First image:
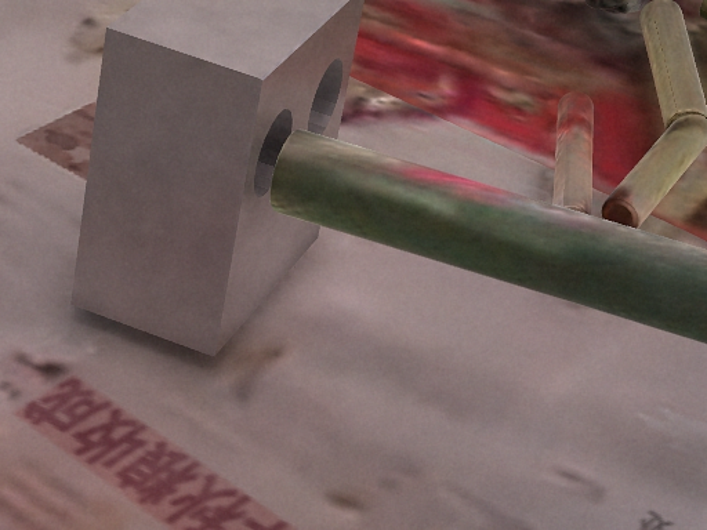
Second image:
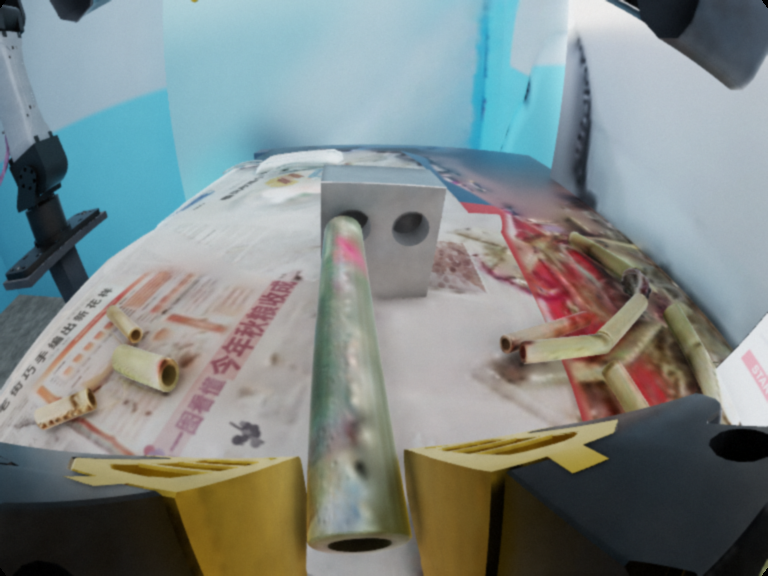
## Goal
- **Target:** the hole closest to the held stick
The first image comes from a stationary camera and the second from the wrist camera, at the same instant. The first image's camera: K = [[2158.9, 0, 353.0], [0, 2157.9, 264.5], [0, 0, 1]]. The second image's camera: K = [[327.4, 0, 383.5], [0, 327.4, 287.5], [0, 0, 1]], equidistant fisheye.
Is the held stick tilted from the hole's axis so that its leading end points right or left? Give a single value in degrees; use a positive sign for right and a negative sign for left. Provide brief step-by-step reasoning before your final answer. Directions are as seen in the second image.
Leading end at (343, 232)
50 mm back along its center line: (344, 275)
If it were straight, that would be at (345, 279)
The difference has a component of 1.1 px left
At about 2.2 px/mm, that's 1.1 / 2.2 = 0.5 mm
Its tail end leans asin(0.5 / 50) = 1° that way, so its leading end points right
Final answer: +1

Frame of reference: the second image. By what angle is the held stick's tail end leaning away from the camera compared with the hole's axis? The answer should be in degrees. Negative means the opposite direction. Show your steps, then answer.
If it were straight, the held stick would be seen about 25° from end-on
It's seen about 22° from end-on
Its tail end leans 25 - 22 = 3° closer to the camera, so its leading end points farther from the camera
Final answer: -3

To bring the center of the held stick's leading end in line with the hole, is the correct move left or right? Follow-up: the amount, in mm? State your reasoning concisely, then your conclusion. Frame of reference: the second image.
Leading end at (343, 232), hole at (351, 227)
Gap along the axis ≈ 5.9 mm
Pushed straight in, it lands at (342, 228)
Its miss has a component of 8.5 px left
Scale that way ≈ 1.66 px/mm
Offset = 8.5 / 1.66 = 5.1 mm
Final answer: 5.1 mm right
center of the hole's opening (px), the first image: (273, 153)
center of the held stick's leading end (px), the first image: (286, 170)
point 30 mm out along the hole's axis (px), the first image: (382, 190)
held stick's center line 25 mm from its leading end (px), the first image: (378, 197)
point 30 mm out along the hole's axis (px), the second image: (353, 251)
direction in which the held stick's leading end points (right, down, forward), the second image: [-0.12, -0.53, 0.84]
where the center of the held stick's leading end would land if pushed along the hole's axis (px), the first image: (265, 162)
